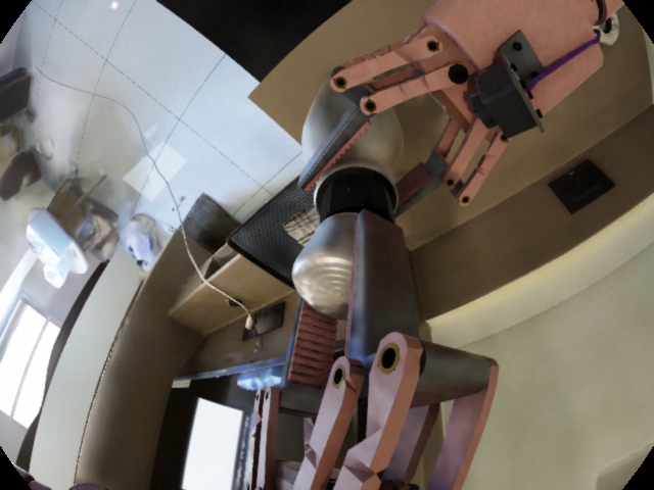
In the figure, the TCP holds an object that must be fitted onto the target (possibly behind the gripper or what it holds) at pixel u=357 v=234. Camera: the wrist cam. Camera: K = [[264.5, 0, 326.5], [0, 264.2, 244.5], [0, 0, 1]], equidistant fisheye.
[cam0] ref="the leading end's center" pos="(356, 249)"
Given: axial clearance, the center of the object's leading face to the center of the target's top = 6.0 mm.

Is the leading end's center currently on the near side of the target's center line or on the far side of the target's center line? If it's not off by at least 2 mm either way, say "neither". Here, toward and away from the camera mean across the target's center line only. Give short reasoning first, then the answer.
Leading end at (356, 249), target at (357, 234)
Gap along the axis ≈ 6.0 mm
Pushed straight on, it lands at (356, 240)
Its miss has a component of 6.1 px to the far side
Scale that way ≈ 1.41 px/mm
Offset = 6.1 / 1.41 = 4.3 mm
Answer: far side
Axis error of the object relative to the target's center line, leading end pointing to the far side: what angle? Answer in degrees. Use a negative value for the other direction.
5
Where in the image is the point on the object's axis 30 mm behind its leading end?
(340, 294)
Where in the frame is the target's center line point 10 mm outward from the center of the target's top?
(358, 248)
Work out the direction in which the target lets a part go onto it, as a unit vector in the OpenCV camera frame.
[0.06, -0.71, 0.70]
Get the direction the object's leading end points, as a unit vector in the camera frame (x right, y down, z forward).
[0.31, -0.64, 0.70]
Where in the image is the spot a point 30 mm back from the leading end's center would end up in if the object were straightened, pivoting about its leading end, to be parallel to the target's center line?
(358, 299)
